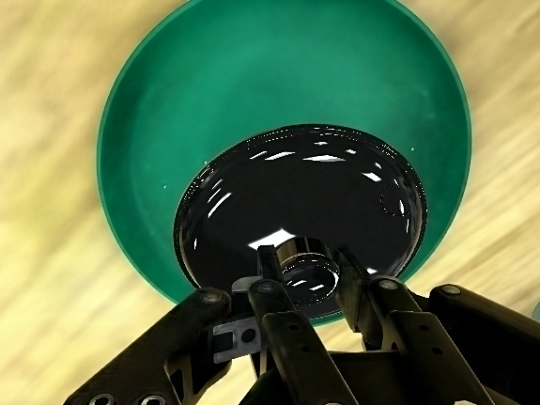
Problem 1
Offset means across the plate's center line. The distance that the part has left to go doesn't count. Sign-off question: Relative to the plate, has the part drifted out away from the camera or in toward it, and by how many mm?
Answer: Out away from the camera, 20.5 mm

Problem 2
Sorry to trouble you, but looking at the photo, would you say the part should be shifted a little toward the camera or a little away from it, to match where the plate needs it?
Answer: toward

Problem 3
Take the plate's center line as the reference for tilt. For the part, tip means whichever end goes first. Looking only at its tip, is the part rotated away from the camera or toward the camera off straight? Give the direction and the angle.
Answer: Toward the camera, 11°

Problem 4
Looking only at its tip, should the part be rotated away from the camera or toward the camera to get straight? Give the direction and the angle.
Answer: Away from the camera, 11°

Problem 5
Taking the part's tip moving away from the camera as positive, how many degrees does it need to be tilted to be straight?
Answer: 11°

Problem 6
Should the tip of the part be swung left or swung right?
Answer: It should be swung left.

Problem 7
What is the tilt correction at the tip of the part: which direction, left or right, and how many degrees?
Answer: Left, 4°
